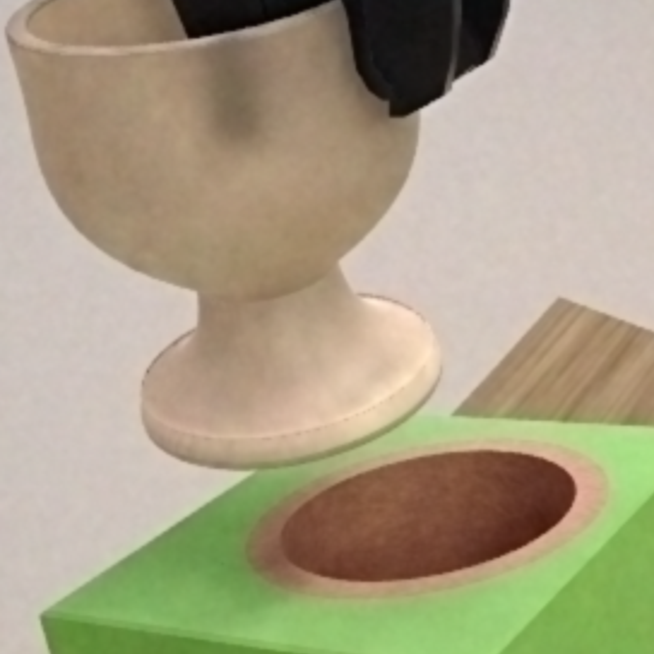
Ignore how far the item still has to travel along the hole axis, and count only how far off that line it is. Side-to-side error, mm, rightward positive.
-15.0 mm
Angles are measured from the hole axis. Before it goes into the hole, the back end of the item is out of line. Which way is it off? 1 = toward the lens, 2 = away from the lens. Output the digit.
1
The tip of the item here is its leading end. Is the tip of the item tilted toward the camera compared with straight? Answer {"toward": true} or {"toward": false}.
{"toward": false}
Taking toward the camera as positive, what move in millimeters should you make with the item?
3.6 mm
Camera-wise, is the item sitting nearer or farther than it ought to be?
farther
